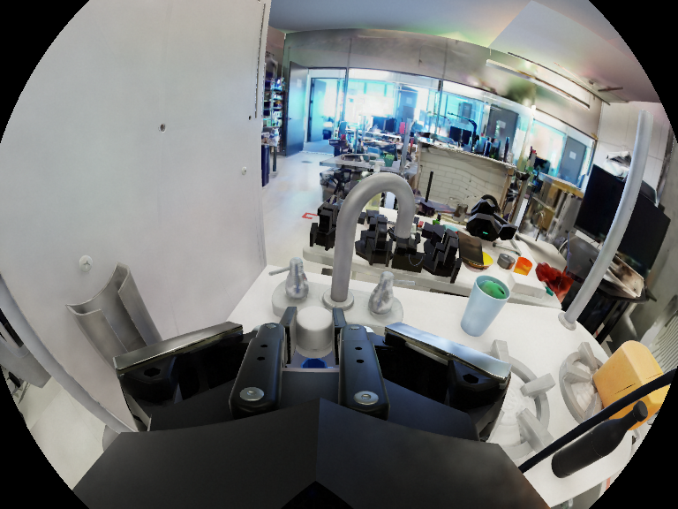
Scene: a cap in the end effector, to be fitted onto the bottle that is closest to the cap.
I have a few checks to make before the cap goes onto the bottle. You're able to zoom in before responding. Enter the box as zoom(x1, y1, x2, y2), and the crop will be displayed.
zoom(260, 310, 360, 410)
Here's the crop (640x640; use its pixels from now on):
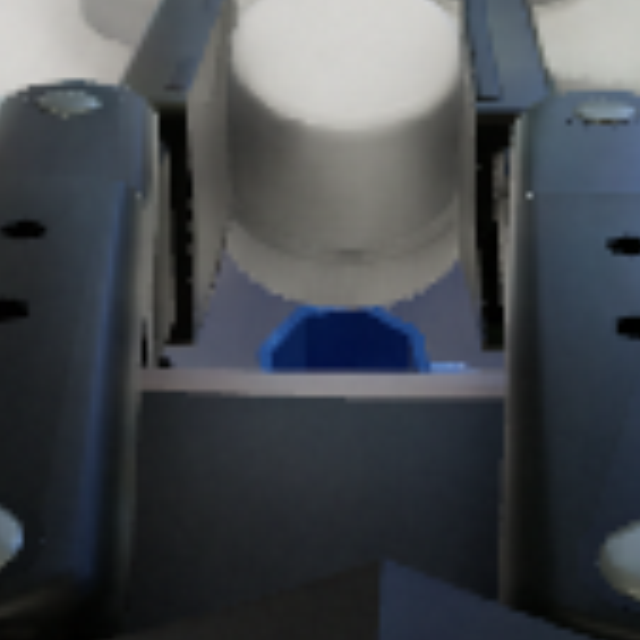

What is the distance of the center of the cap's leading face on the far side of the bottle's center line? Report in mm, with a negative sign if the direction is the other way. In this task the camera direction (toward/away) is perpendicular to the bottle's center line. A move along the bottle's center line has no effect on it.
0.7

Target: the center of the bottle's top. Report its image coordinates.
(345, 367)

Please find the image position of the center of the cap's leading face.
(344, 211)

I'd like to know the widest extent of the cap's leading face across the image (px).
256

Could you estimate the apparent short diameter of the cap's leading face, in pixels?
188

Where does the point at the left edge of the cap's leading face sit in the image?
(216, 206)

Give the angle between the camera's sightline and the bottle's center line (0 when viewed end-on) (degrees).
32

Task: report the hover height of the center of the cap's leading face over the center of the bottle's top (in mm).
28.5

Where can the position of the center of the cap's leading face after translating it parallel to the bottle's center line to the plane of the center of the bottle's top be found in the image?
(342, 362)

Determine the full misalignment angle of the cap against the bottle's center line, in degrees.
3
